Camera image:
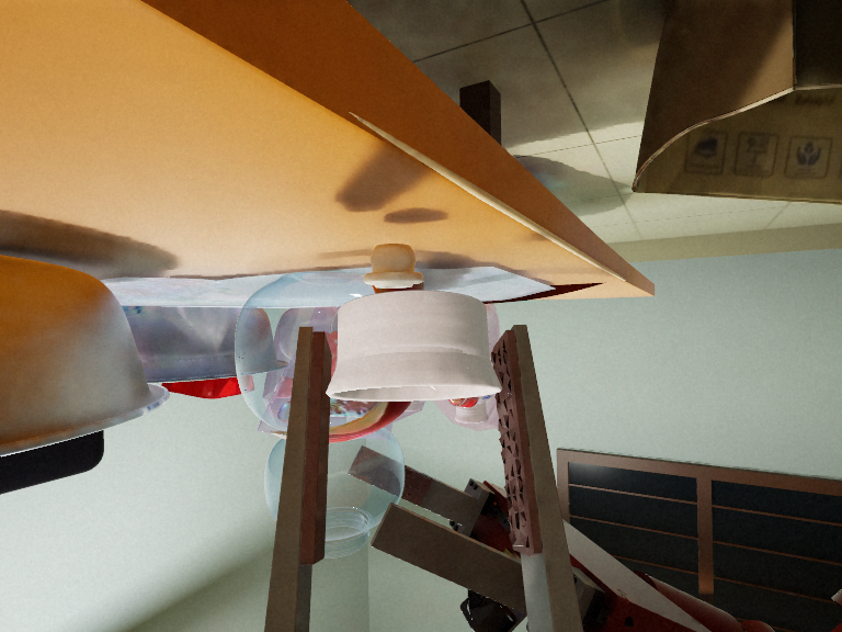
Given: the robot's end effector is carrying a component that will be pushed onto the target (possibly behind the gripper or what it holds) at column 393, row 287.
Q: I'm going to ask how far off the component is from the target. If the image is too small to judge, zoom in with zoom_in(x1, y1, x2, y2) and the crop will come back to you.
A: zoom_in(300, 230, 540, 470)
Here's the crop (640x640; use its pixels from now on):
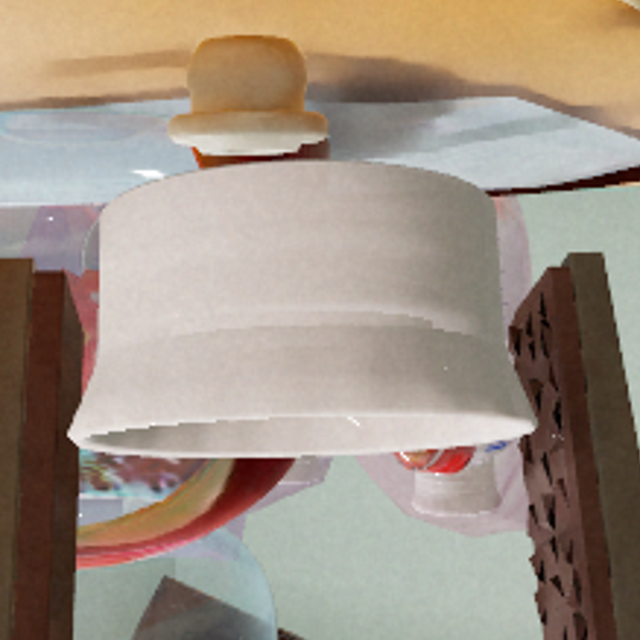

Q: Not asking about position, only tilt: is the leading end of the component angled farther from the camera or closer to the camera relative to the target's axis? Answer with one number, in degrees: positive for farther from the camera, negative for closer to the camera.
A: 13.8

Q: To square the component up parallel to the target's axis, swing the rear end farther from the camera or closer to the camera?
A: farther

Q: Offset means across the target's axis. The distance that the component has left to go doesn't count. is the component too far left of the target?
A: no

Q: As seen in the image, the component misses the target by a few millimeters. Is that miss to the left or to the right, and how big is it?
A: To the right, 5.3 mm

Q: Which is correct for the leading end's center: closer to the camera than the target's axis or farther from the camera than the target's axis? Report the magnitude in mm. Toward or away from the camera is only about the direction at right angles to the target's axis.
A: Unclear from this view: somewhere between 18.0 mm closer and 0.0 mm. A closer look or another angle would help.

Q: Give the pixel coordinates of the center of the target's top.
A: (248, 151)

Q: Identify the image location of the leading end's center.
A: (298, 217)

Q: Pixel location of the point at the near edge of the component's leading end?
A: (301, 158)

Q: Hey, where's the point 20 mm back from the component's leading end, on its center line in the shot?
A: (303, 407)

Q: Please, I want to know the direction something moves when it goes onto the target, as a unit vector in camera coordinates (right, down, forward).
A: [-0.02, -1.00, 0.01]

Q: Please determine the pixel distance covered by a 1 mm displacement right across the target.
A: 9.3

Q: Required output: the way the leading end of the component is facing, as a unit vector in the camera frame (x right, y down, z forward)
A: [-0.03, -0.97, 0.25]

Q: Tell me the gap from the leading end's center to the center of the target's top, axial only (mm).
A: 7.2 mm

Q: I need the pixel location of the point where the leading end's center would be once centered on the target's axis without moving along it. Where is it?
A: (249, 219)

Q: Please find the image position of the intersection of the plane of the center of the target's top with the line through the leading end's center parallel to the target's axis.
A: (297, 149)

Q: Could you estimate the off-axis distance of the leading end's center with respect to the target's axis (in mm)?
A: 5.6 mm
